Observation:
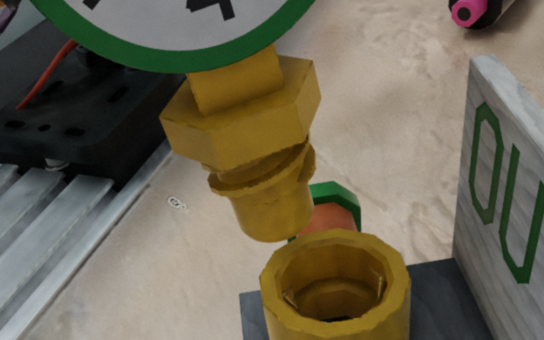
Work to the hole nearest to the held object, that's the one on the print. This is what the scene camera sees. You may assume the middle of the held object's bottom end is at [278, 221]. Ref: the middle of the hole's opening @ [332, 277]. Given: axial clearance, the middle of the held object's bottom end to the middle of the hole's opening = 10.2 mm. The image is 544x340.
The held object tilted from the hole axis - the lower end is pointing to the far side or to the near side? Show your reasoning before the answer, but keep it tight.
If it were straight, the held object would be seen about 50° from end-on
It's seen about 54° from end-on
Its upper end leans 54 - 50 = 4° to the far side, so its lower end points to the near side
Answer: near side
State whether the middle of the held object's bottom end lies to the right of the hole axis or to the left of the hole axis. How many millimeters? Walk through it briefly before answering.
Lower end at [278, 221], hole at [332, 277]
Gap along the axis ≈ 10.2 mm
Pushed straight in, it lands at [284, 259]
Its miss has a component of 46.1 px left
Scale that way ≈ 4.97 px/mm
Offset = 46.1 / 4.97 = 9.3 mm
Answer: left, 9.3 mm
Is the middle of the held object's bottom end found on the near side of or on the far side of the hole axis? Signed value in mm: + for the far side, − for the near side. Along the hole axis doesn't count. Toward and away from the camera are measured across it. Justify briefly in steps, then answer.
Lower end at [278, 221], hole at [332, 277]
Gap along the axis ≈ 10.2 mm
Pushed straight in, it lands at [284, 259]
Its miss has a component of 23.8 px to the far side
Scale that way ≈ 3.49 px/mm
Offset = 23.8 / 3.49 = 6.8 mm
Answer: 6.8
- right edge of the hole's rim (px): [389, 270]
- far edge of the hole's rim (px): [327, 240]
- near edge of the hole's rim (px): [339, 319]
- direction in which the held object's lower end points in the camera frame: [0.25, 0.75, 0.61]
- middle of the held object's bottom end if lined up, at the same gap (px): [329, 238]
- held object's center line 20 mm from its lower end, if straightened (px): [265, 134]
